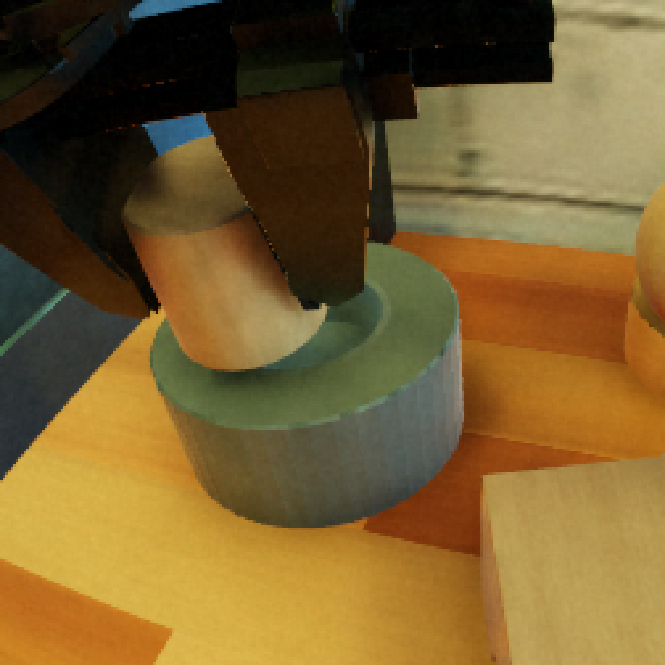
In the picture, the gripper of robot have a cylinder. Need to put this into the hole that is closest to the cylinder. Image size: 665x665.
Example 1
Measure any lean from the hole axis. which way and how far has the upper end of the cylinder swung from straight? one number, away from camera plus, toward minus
-9°
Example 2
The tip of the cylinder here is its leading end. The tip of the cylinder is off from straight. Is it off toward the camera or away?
away
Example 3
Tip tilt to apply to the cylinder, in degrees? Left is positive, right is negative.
+3°
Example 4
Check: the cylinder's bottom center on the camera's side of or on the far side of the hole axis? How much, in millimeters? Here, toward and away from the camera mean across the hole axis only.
camera's side, 6 mm
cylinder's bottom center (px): [251, 311]
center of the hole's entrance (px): [300, 316]
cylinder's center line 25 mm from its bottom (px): [212, 199]
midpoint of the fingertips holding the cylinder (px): [241, 246]
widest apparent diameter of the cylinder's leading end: 157 px
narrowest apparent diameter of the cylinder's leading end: 103 px
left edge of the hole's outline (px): [220, 336]
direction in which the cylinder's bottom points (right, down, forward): [0.13, 0.60, 0.79]
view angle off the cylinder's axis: 49°
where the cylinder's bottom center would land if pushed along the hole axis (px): [260, 343]
